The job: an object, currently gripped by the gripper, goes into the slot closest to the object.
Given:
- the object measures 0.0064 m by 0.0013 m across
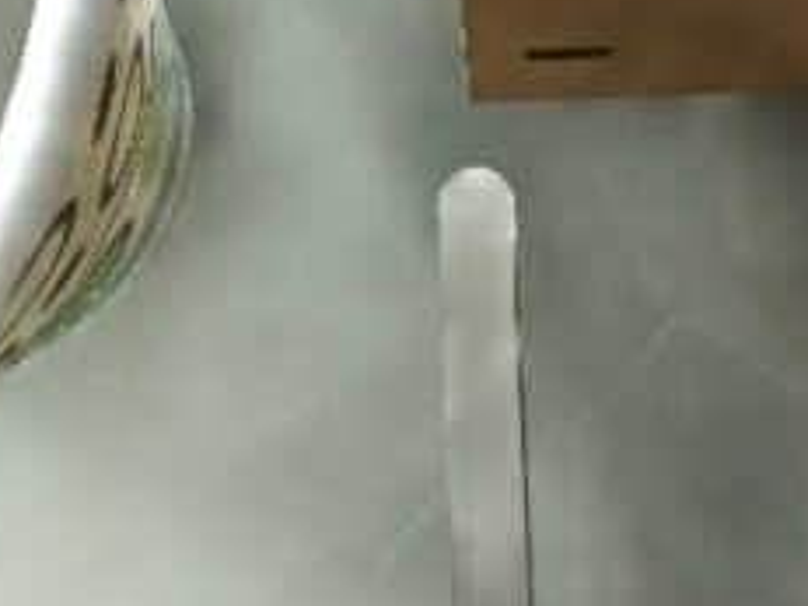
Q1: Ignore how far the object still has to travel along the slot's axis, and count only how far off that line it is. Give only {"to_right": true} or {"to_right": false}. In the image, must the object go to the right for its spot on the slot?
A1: {"to_right": true}
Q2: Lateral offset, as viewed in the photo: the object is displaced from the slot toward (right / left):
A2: Left
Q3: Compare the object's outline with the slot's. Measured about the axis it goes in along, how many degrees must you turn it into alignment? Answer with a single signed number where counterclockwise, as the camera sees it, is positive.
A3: -16.3 degrees
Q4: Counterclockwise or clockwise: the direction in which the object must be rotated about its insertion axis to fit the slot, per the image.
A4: clockwise
